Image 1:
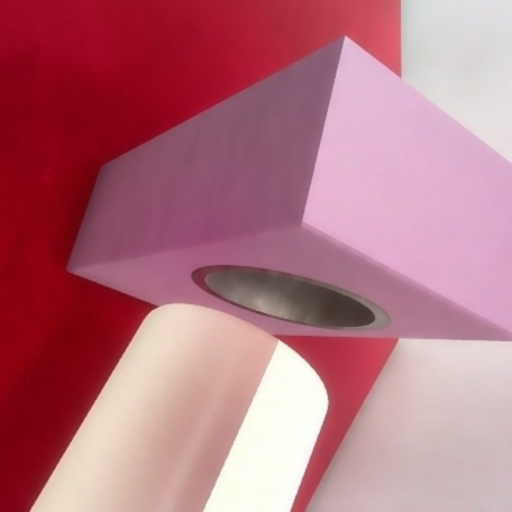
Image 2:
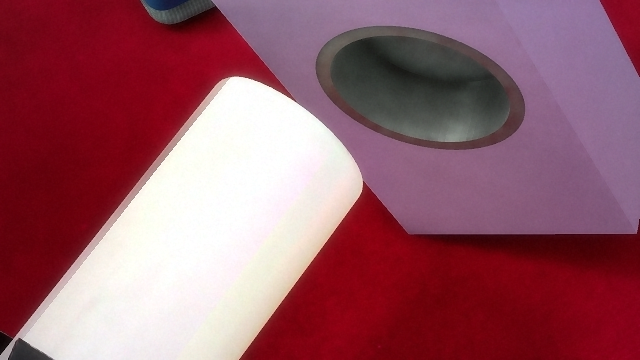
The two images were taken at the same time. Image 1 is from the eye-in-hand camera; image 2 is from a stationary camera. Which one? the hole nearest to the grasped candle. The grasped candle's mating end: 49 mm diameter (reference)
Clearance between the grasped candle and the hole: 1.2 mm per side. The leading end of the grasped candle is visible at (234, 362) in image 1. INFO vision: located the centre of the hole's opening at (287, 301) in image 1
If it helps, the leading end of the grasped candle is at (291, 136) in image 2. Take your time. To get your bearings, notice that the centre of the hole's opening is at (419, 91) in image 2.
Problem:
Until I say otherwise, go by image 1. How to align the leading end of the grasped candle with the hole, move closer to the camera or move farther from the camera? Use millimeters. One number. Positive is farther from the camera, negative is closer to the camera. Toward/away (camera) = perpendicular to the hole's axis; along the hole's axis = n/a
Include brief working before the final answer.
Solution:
Image 1: leading end at (234, 362), hole at (287, 301)
Image 2: leading end at (291, 136), hole at (419, 91)
Let g be the gap along the axis, d the offset away from image 1's camera, and s the offset to the right in image 1
s ≈ -9.9 mm
In image 1 it looks 17.4 mm out along the axis: 0.97 g + 0.23 d + 0.01 s = 17.4
In image 2 it looks -30.0 mm across the axis (right is positive): 0.94 d + 0.33 s = -30.0
Solving: g = 24.8 mm, d = -28.4 mm
So: 28.4

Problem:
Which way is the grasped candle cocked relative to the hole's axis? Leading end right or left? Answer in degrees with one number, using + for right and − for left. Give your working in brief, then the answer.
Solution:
Leading end at (234, 362)
30 mm back along its center line: (178, 478)
If it were straight, that would be at (203, 490)
The difference has a component of 24.7 px left
At about 4.48 px/mm, that's 24.7 / 4.48 = 5.5 mm
Its back end leans asin(5.5 / 30) = 11° that way, so its leading end points right
So: 11

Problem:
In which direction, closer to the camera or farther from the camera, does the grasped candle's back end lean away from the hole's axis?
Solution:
Closer
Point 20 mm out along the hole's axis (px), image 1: (272, 367)
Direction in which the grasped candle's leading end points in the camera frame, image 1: [0.43, -0.74, 0.51]
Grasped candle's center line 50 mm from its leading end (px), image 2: (180, 279)
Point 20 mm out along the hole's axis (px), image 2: (402, 152)
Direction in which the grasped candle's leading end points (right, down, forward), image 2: [0.56, -0.75, 0.34]
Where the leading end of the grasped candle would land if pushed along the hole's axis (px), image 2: (315, 62)
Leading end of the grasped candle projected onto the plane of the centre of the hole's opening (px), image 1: (258, 267)
